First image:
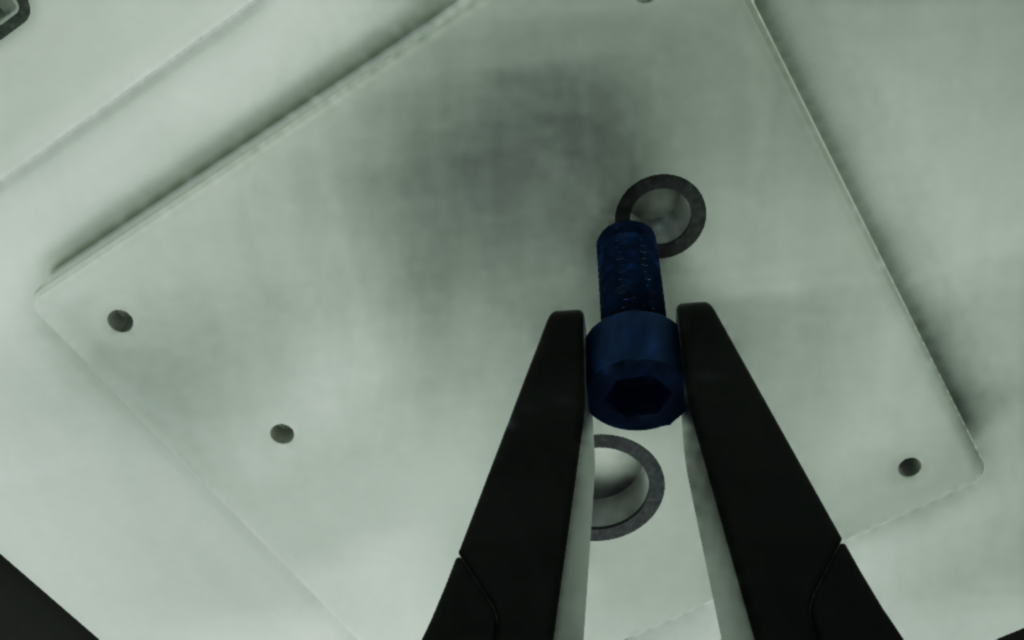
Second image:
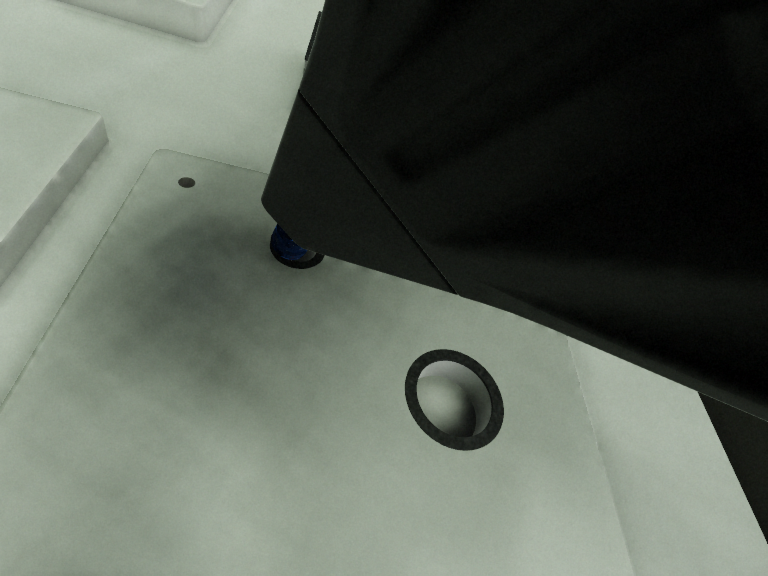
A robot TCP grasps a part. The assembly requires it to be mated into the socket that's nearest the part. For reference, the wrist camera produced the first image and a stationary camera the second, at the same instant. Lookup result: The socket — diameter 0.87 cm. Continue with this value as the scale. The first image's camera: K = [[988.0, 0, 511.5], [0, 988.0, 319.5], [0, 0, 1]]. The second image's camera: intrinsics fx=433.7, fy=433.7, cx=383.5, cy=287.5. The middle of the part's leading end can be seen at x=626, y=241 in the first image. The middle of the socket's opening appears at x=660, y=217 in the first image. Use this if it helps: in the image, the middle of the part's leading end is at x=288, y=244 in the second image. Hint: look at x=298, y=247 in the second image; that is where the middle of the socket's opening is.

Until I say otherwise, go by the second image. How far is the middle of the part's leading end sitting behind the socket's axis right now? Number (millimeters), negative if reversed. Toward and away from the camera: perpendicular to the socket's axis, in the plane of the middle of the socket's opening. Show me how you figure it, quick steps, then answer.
The second image: leading end at x=288, y=244, socket at x=298, y=247
The first image: leading end at x=626, y=241, socket at x=660, y=217
Let g be the gap along the axis, d the offset away from the second image's camera, and s the offset to the right in the second image
s ≈ -2.1 mm
In the second image it looks 0.3 mm out along the axis: 0.68 g + 0.74 d + 0.01 s = 0.3
In the first image it looks -5.5 mm across the axis (right is positive): 0.98 d + 0.19 s = -5.5
Solving: g = 6.1 mm, d = -5.2 mm
Final answer: -5.2

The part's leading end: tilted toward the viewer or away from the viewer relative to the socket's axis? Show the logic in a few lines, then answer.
Leading end at x=288, y=244
10 mm back along its center line: x=302, y=220
If it were straight, that would be at x=294, y=210
The difference has a component of 6.3 px toward the viewer
At about 3.46 px/mm, that's 6.3 / 3.46 = 1.8 mm
Its back end leans asin(1.8 / 10) = 10° that way, so its leading end points away from the viewer
Final answer: away

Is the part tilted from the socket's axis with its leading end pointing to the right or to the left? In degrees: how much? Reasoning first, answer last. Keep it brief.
Leading end at x=288, y=244
10 mm back along its center line: x=302, y=220
If it were straight, that would be at x=294, y=210
The difference has a component of 9.3 px to the right
At about 5.13 px/mm, that's 9.3 / 5.13 = 1.8 mm
Its back end leans asin(1.8 / 10) = 10° that way, so its leading end points to the left
Final answer: left, 10°

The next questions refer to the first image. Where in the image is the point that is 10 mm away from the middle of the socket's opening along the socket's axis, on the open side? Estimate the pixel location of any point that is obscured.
x=671, y=246

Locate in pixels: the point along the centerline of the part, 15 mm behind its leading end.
x=631, y=315

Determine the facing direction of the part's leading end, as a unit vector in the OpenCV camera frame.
[0.05, -0.68, 0.73]

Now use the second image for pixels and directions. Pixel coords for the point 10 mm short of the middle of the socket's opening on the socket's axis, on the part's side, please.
x=304, y=217

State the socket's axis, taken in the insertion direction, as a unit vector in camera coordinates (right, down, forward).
[-0.28, 0.59, 0.75]

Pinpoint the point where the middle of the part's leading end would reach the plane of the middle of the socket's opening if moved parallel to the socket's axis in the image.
x=285, y=262

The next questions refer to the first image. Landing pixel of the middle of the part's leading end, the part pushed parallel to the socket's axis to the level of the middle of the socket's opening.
x=621, y=224

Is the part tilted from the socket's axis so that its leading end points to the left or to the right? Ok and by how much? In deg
right, 8°

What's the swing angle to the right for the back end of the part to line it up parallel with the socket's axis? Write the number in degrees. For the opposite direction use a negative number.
8
